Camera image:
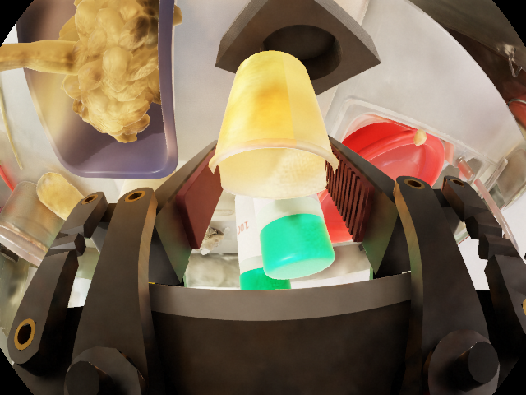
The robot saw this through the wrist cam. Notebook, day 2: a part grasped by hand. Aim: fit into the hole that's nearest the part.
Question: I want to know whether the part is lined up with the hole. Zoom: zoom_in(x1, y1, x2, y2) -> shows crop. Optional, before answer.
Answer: zoom_in(160, 0, 440, 280)
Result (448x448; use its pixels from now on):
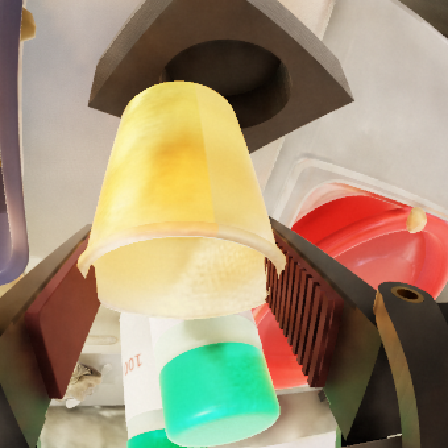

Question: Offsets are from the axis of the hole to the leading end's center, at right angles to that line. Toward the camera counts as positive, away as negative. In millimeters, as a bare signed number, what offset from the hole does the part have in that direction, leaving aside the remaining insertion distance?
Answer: -3.3

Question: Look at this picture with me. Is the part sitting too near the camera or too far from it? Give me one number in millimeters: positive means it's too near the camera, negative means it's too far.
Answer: -3.3 mm

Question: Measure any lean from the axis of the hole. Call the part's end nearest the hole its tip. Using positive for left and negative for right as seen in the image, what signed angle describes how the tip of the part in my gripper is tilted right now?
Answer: 2°

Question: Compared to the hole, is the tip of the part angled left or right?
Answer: Left.

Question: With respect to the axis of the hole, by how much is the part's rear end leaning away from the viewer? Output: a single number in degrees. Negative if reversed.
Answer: -10

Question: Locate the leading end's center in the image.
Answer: (178, 125)

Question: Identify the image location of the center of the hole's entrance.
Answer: (225, 90)

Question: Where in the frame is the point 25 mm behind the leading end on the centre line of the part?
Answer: (180, 169)

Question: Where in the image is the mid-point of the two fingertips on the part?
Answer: (179, 246)

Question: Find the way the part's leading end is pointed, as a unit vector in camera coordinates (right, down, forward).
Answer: [0.01, -0.95, 0.31]

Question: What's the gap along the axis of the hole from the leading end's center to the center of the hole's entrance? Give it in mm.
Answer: 17.4 mm

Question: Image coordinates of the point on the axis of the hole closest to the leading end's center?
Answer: (228, 119)

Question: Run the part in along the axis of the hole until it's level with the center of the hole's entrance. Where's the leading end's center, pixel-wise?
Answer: (179, 96)
